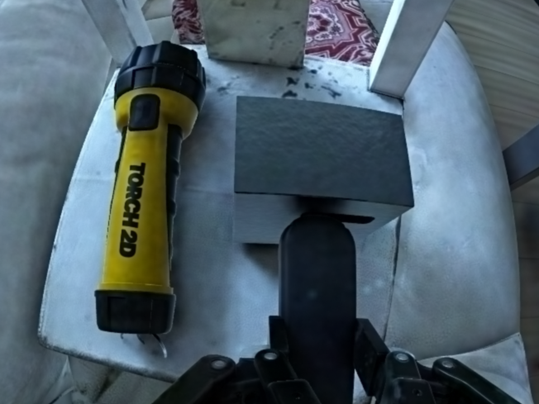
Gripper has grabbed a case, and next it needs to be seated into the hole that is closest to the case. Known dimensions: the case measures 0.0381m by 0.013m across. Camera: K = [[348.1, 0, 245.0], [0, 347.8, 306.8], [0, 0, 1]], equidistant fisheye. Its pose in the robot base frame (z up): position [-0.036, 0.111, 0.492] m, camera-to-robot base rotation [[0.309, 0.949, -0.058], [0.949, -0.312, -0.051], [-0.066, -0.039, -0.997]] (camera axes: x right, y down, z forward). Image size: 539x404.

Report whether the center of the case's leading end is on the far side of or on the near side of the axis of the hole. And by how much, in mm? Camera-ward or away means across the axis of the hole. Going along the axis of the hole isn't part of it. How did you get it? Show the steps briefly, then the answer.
Leading end at (316, 216), hole at (337, 218)
Gap along the axis ≈ 0.7 mm
Pushed straight in, it lands at (316, 215)
Its miss has a component of 3.3 px to the near side
Scale that way ≈ 0.58 px/mm
Offset = 3.3 / 0.58 = 5.7 mm
=> near side, 5.7 mm
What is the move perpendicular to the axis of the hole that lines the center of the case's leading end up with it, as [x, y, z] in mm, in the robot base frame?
[3.7, 10.9, -3.7]
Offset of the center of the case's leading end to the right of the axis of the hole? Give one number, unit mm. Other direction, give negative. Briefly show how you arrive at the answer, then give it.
Leading end at (316, 216), hole at (337, 218)
Gap along the axis ≈ 0.7 mm
Pushed straight in, it lands at (316, 215)
Its miss has a component of 21.1 px left
Scale that way ≈ 1.97 px/mm
Offset = 21.1 / 1.97 = 10.7 mm
=> -10.7
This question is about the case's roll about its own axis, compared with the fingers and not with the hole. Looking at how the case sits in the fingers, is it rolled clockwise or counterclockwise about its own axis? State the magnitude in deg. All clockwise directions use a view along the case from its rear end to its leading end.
clockwise, 6 degrees
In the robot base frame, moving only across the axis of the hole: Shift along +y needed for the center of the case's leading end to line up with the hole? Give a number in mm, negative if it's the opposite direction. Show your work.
Move right ≈ 10.7 mm, along [0.32, 0.93, 0.17]
Move to the far side ≈ 5.6 mm, along [0.06, 0.16, -0.99]
y: 10.7 × 0.93 + 5.6 × 0.16 = 10.8 mm
=> 10.8
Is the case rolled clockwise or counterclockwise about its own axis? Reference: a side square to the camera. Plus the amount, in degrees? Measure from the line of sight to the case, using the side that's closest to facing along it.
clockwise, 17 degrees
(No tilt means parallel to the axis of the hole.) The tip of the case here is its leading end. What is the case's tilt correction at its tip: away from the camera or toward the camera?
The tip needs 3° away from the camera.
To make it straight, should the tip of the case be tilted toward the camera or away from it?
The tip should be tilted 3° away from the camera.
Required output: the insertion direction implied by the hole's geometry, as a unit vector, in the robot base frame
[-0.95, 0.32, 0.00]
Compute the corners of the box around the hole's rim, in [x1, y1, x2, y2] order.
[297, 211, 377, 224]
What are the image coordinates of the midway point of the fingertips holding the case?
(316, 333)
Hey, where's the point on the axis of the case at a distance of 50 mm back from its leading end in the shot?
(317, 317)
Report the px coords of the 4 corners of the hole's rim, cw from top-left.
(303, 211), (377, 217), (367, 224), (297, 219)
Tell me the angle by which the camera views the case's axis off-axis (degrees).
76 degrees
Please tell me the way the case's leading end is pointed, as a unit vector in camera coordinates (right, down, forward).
[0.00, -1.00, -0.02]
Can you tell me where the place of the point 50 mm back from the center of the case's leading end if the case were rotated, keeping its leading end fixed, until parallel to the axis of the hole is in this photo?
(317, 317)
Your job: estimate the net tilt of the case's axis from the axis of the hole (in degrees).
3 degrees
